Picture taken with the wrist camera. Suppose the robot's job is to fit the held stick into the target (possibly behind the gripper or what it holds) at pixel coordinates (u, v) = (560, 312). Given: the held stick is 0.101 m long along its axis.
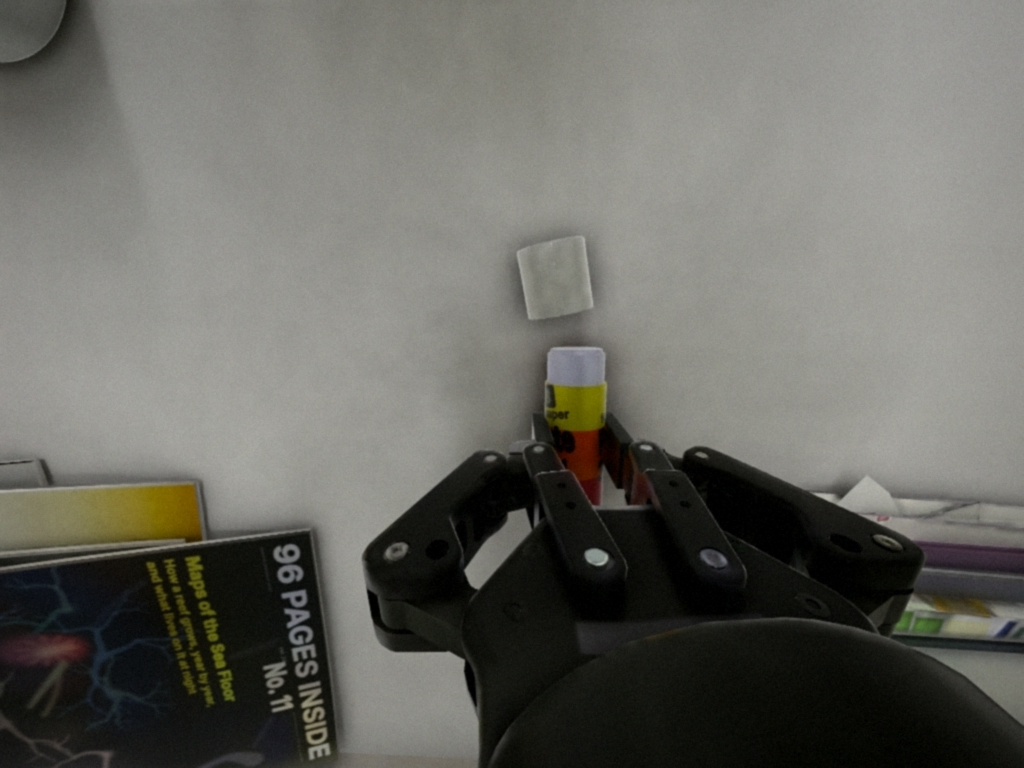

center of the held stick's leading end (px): (576, 348)
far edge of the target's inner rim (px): (560, 309)
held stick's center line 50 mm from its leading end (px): (573, 448)
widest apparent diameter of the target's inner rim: 61 px
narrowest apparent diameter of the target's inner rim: 6 px
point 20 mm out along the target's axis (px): (567, 355)
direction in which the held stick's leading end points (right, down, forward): [-0.01, -0.98, -0.18]
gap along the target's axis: 18 mm
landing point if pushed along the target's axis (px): (570, 309)
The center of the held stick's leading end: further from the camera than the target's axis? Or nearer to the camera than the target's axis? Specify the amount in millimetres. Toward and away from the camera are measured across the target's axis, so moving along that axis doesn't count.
Hard to tell from this view: somewhere between 9 mm nearer and 10 mm further. I'd look again from closer, or from another side.
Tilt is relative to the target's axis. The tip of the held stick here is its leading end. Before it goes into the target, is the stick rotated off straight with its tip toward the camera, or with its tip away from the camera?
It's rotated with its tip away from the camera.
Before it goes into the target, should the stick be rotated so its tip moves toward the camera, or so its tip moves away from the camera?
It should be rotated so its tip moves toward the camera.
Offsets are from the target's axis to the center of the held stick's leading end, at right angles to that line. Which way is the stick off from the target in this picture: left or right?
right
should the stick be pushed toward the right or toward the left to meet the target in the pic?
toward the left
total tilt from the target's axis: 12 degrees
